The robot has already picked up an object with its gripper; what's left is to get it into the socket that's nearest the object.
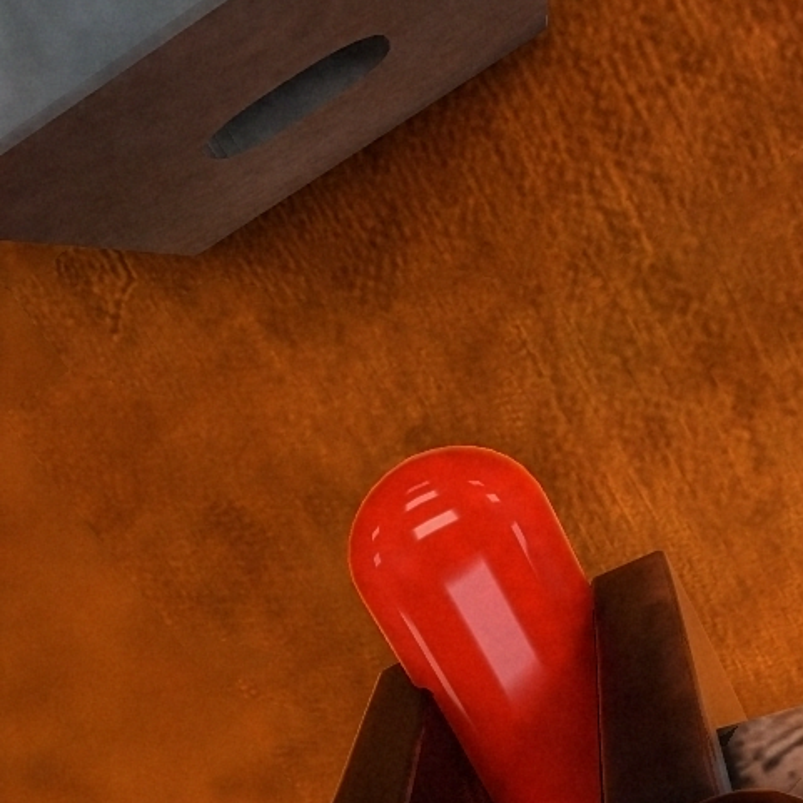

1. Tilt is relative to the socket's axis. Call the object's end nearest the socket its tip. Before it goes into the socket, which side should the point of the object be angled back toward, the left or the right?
It should be angled back toward the left.
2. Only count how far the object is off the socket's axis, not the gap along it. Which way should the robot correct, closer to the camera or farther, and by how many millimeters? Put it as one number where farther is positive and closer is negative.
+9.7 mm
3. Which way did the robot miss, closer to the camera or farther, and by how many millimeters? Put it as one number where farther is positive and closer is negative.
-9.7 mm
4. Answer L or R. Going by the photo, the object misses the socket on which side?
L
